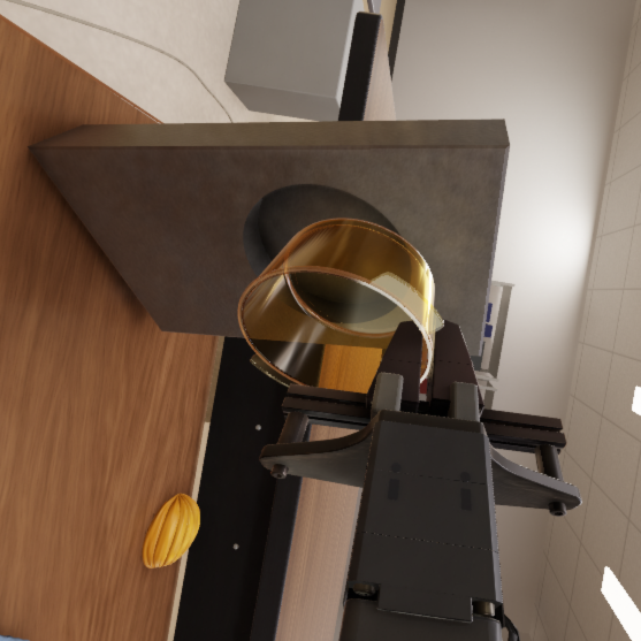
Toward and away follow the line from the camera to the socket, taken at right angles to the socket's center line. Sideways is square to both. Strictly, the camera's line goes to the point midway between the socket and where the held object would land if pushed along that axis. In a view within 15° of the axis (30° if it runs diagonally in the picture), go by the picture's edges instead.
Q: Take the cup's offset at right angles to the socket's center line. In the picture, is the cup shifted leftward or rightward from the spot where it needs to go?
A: It's shifted rightward.
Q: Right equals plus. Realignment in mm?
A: -18 mm
